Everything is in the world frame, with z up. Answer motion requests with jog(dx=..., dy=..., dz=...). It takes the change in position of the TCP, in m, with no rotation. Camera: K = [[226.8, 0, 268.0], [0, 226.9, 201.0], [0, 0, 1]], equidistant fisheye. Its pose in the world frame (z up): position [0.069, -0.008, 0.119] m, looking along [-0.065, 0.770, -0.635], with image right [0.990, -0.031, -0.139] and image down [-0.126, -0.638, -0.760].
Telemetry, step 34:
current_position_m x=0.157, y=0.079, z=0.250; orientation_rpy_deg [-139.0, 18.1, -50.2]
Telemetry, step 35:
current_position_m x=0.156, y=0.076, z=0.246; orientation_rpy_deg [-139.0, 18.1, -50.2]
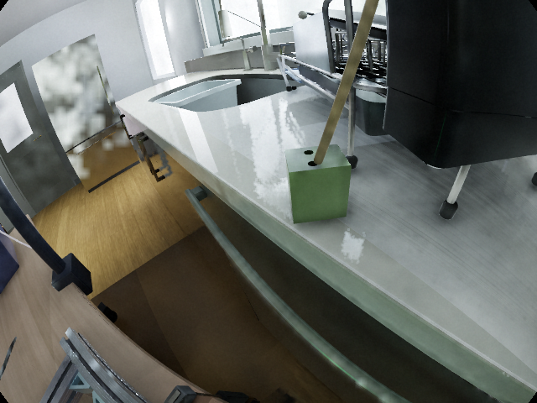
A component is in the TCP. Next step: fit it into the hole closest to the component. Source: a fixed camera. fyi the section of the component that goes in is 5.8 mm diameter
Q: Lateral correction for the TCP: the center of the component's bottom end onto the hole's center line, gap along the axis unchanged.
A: jog(dx=-0.002, dy=0.003, dz=0.000)
